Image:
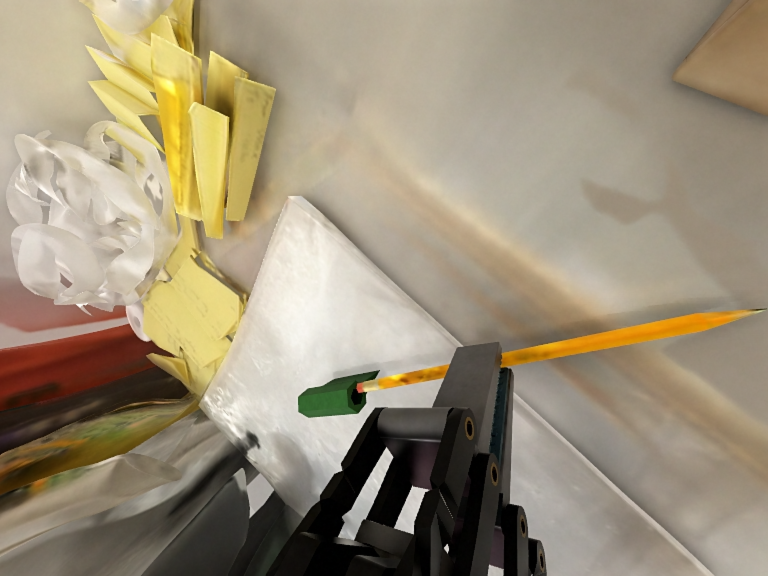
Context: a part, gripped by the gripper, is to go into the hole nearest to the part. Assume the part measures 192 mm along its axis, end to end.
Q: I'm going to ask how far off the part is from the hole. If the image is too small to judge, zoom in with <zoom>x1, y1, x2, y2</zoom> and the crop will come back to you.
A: <zoom>310, 330, 410, 430</zoom>
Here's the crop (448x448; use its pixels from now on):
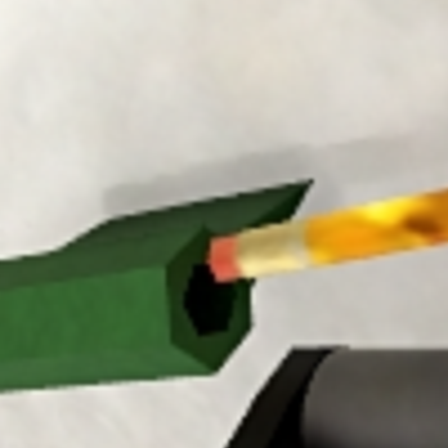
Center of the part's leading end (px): [216, 260]
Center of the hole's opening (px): [210, 298]
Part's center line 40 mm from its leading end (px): [444, 216]
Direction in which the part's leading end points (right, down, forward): [-0.83, 0.32, 0.45]
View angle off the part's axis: 52.9°
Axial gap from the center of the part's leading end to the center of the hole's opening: 2.1 mm
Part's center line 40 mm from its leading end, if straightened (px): [432, 228]
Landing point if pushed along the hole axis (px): [206, 262]

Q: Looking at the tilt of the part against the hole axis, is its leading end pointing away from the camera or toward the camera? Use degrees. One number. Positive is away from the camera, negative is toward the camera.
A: -5.7

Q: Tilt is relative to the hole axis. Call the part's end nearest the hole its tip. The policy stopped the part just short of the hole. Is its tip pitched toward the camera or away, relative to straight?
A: Its tip is pitched toward the camera.
